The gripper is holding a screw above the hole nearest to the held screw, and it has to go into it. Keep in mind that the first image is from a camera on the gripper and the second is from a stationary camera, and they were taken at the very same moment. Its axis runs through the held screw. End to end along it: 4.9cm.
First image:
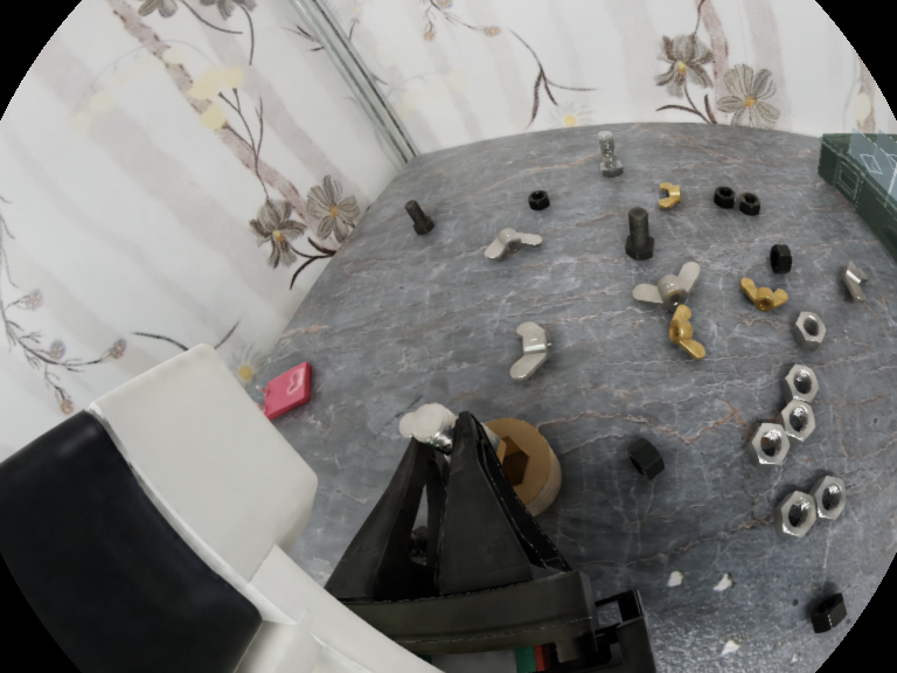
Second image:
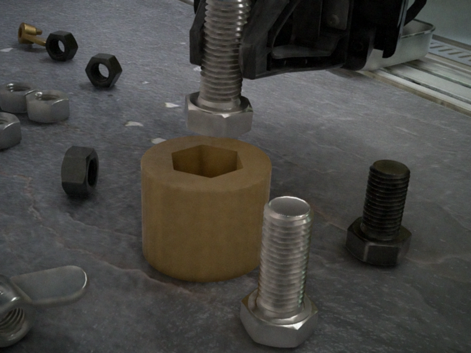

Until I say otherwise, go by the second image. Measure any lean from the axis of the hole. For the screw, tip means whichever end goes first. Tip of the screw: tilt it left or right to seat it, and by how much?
Right by 3.0°
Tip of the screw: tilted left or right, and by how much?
Left by 3.0°
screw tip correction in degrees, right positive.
3.0
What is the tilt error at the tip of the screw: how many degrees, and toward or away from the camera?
2.0° away from the camera
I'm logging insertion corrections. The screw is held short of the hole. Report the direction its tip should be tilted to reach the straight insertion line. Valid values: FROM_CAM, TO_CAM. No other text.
TO_CAM
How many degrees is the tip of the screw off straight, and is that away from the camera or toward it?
2.0°, away from the camera
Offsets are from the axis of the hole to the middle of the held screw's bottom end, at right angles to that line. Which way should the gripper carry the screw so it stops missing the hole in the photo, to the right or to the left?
It should carry it to the left.
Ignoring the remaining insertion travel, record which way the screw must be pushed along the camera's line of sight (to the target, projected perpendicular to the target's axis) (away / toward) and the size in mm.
Away, 3.6 mm
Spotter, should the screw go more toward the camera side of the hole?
No
